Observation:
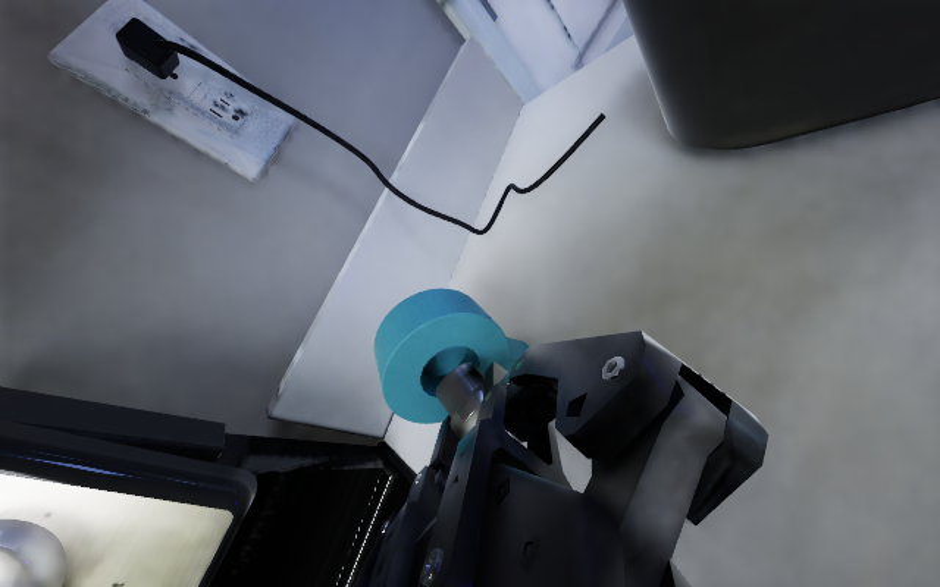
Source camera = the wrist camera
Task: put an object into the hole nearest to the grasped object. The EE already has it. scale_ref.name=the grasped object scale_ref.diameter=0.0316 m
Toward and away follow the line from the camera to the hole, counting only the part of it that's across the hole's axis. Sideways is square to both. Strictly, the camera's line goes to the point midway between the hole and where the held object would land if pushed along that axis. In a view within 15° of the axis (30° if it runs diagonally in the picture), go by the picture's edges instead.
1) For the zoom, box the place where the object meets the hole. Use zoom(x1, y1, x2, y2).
zoom(380, 290, 530, 440)
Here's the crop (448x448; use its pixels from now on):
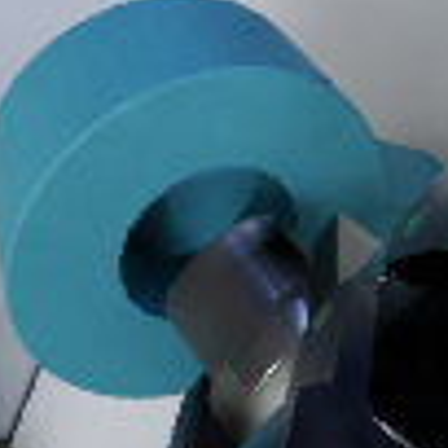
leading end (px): (221, 265)
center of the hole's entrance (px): (211, 246)
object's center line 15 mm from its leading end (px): (274, 330)
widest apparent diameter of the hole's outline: 191 px
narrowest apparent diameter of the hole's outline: 135 px
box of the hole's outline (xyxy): [120, 166, 296, 321]
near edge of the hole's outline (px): (176, 182)
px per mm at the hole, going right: 5.5
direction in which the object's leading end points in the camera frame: [-0.63, -0.58, 0.51]
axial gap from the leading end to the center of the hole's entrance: 5.2 mm
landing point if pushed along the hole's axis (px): (211, 246)

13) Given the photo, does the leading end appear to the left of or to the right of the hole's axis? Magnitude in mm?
0.1 mm left

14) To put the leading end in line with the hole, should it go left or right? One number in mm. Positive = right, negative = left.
0.1

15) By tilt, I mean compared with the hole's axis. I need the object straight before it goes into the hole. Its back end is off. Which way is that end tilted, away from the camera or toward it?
Away from the camera.

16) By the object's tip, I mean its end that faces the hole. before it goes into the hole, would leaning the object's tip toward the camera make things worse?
yes

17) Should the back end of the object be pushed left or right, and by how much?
Left, 10°

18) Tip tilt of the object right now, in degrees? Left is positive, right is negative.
+10°
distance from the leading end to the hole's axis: 0.2 mm
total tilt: 24°
